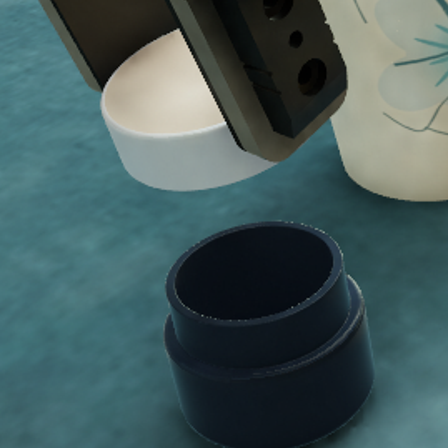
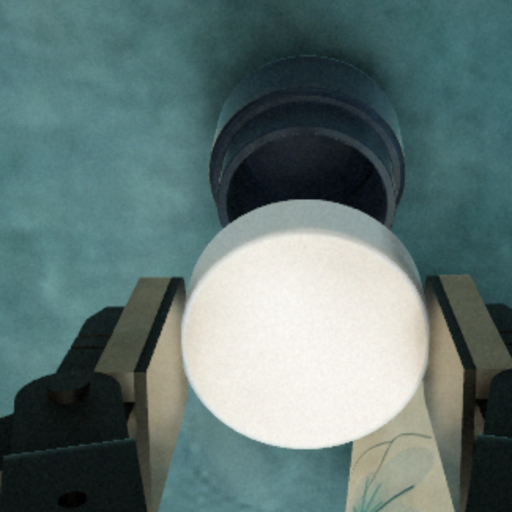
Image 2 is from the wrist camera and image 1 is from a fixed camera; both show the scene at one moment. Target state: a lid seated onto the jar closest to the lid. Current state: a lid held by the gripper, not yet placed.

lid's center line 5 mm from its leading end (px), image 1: (215, 103)
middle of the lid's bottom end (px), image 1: (223, 124)
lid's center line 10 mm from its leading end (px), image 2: (305, 338)
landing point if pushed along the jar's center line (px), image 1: (253, 269)
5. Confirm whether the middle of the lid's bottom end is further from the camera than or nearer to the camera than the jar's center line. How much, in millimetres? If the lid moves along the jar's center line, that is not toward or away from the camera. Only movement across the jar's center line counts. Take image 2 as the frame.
further, 0.2 mm
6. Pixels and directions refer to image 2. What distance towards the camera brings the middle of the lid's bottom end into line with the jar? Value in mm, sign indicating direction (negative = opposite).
+0.2
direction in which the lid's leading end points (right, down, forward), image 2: [-0.01, -0.33, 0.94]
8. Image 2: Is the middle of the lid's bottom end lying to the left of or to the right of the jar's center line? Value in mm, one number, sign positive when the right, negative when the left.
+0.3
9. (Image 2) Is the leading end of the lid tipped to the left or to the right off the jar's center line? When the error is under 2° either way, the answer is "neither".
neither
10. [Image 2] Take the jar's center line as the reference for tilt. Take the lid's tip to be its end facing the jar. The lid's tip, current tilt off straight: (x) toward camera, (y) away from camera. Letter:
y
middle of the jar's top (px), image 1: (253, 270)
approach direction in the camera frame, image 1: [0.14, 0.84, 0.53]
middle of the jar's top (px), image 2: (306, 205)
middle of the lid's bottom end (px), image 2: (305, 307)
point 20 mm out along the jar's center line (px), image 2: (304, 261)
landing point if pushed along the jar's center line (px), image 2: (308, 206)
